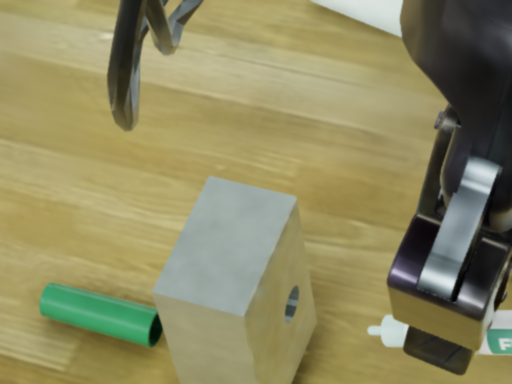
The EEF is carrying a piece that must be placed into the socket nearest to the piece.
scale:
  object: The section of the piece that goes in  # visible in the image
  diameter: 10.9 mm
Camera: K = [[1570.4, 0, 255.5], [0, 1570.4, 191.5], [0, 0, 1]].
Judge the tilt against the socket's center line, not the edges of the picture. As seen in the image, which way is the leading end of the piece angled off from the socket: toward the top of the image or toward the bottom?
bottom
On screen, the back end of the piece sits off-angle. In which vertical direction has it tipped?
Up
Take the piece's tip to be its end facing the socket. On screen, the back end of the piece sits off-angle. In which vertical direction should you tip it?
Down
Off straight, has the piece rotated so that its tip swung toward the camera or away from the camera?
Away from the camera
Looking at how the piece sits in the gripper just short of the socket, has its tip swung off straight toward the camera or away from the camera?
Its tip has swung 17° away from the camera.
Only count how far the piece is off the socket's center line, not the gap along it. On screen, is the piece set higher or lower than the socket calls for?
lower
